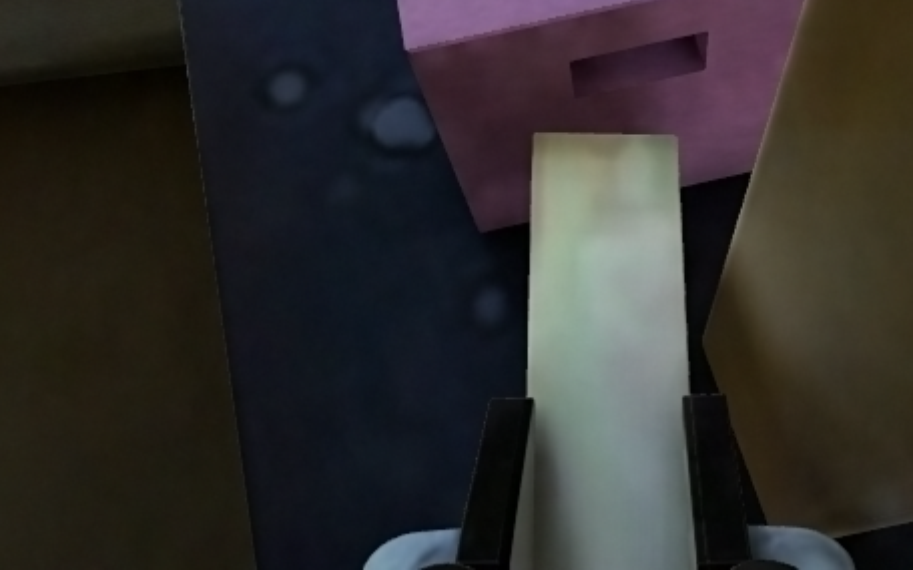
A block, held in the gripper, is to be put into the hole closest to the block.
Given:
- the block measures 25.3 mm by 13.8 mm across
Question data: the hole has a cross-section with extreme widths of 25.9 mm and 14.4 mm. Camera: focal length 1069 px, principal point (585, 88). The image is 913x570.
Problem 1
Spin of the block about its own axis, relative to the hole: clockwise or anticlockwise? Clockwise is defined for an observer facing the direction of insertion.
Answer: clockwise
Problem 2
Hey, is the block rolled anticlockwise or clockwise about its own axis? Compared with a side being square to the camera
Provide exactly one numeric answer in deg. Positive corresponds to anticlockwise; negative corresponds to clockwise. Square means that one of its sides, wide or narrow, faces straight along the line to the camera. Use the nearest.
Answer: -4.0
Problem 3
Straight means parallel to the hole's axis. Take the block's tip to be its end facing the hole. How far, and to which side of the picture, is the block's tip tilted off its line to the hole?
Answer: 12.0° to the right
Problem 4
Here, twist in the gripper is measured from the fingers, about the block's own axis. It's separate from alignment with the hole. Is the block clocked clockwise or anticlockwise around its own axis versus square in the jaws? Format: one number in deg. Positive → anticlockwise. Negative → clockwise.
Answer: -5.9
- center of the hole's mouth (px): (639, 65)
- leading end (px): (602, 149)
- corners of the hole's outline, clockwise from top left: (569, 61), (708, 30), (705, 69), (574, 98)
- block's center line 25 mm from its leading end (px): (604, 283)
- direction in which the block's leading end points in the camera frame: [0.00, -0.88, 0.48]
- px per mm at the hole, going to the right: 5.4
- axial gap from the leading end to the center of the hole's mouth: 15.1 mm
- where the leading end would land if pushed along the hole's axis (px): (584, 78)
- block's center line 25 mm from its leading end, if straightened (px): (635, 279)
